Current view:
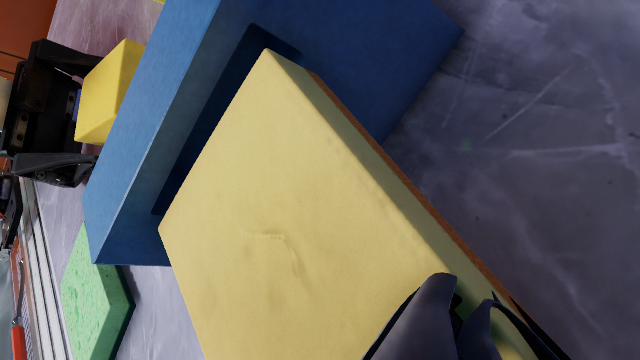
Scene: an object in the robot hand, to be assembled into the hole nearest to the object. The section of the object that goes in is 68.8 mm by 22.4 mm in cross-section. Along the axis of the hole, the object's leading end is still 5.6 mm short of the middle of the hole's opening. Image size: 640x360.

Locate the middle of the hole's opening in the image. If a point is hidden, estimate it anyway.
(227, 136)
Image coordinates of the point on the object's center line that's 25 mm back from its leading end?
(267, 210)
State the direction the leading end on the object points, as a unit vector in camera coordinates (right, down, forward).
[-0.48, -0.67, 0.57]
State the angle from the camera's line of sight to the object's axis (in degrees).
46
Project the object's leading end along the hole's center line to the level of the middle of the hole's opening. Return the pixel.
(228, 141)
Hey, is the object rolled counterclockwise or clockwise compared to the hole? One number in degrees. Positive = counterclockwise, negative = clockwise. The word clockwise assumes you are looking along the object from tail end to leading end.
0
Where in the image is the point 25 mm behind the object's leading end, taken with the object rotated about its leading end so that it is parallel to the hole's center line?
(264, 206)
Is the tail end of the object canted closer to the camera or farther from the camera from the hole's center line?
Farther
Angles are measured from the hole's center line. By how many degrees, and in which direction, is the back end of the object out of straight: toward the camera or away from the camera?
5°, away from the camera
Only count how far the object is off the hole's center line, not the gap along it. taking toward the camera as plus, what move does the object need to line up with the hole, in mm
+2 mm
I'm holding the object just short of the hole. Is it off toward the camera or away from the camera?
It's off away from the camera.
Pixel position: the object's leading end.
(233, 152)
